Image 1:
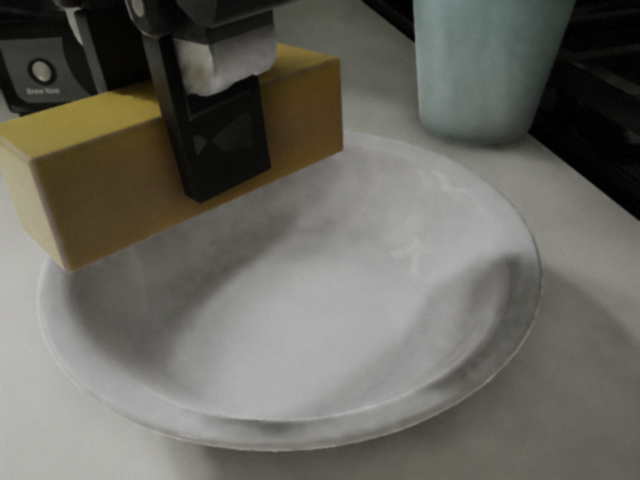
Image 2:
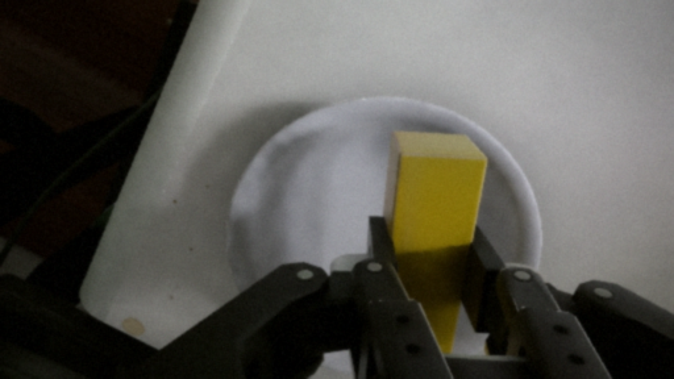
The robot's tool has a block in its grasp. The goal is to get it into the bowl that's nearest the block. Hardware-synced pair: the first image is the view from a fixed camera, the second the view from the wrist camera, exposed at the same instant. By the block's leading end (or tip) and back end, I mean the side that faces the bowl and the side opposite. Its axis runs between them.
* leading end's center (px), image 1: [197, 188]
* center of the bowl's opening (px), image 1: [289, 237]
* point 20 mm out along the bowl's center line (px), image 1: [286, 176]
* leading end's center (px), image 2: [415, 235]
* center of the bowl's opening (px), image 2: [379, 254]
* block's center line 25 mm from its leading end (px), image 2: [426, 270]
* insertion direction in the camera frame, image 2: [0.09, -0.35, 0.93]
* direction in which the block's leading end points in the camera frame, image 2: [0.01, -0.37, 0.93]
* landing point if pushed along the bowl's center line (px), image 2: [411, 214]
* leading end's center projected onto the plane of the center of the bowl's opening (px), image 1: [207, 249]

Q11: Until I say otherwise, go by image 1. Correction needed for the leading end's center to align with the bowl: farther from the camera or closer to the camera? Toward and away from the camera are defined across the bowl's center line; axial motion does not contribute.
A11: farther

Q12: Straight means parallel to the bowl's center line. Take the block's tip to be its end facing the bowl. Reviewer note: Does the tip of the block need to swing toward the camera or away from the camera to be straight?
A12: The tip needs to swing 4° away from the camera.

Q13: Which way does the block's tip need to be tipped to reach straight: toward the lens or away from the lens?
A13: Away from the lens, by 4°.

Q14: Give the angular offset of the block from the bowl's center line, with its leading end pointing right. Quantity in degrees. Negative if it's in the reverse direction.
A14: 2

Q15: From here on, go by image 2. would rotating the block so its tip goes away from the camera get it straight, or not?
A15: yes

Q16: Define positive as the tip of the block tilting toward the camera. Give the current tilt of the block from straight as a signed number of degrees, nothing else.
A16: 2
